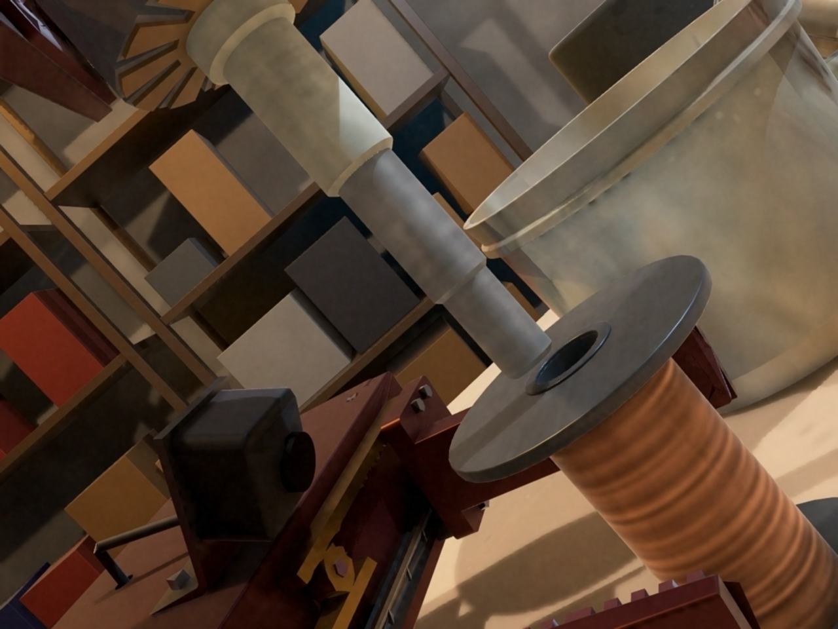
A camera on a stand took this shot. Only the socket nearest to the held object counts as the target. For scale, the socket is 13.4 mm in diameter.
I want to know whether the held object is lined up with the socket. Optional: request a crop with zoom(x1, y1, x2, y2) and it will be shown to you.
zoom(390, 210, 630, 450)
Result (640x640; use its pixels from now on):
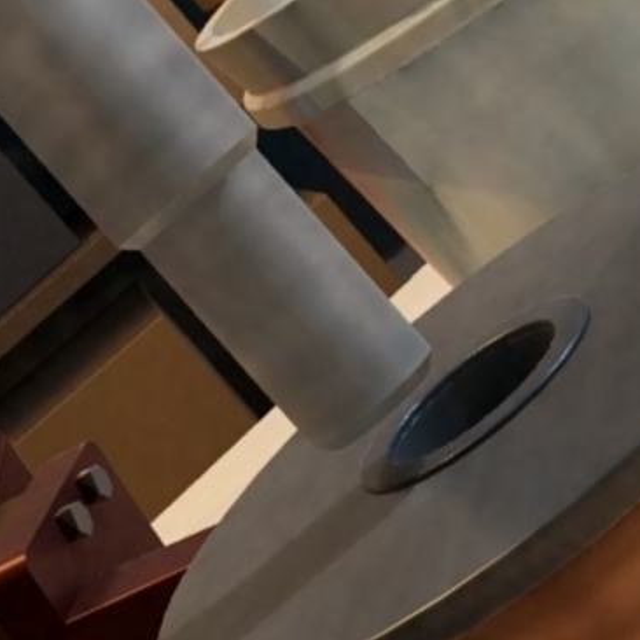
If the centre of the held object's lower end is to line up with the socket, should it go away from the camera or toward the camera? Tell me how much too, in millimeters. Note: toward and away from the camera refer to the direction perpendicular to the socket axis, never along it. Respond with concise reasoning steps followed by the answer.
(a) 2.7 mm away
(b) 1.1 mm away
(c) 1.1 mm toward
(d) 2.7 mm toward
Bottom at x=382, y=409, socket at x=469, y=390
Gap along the axis ≈ 3.5 mm
Pushed straight in, it lands at x=417, y=449
Its miss has a component of 11.2 px toward the camera
Scale that way ≈ 4.22 px/mm
Offset = 11.2 / 4.22 = 2.7 mm
Answer: a
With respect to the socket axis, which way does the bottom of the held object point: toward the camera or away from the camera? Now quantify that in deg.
Toward, 7°
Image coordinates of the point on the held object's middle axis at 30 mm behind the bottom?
x=74, y=59
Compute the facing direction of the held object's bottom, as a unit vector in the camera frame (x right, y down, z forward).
[0.66, 0.75, -0.01]
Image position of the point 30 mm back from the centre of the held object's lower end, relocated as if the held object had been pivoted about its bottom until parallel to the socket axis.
x=75, y=57
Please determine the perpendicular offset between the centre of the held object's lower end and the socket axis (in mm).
5.7 mm
